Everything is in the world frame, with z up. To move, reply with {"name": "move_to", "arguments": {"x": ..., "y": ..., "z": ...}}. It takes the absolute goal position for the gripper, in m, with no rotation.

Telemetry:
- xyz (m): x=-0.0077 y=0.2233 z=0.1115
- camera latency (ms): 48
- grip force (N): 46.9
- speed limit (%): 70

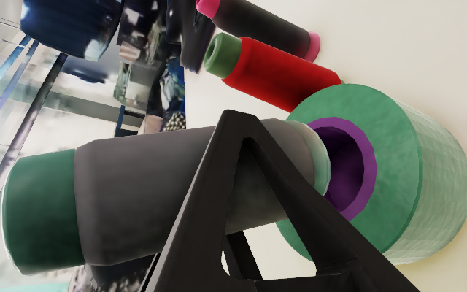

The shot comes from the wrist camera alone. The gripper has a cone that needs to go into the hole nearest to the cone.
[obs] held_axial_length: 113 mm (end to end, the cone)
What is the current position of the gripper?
x=-0.0077 y=0.2233 z=0.1115
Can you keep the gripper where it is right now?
{"name": "move_to", "arguments": {"x": -0.0077, "y": 0.2233, "z": 0.1115}}
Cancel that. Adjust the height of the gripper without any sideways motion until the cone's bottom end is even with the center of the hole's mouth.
{"name": "move_to", "arguments": {"x": -0.0077, "y": 0.2233, "z": 0.0906}}
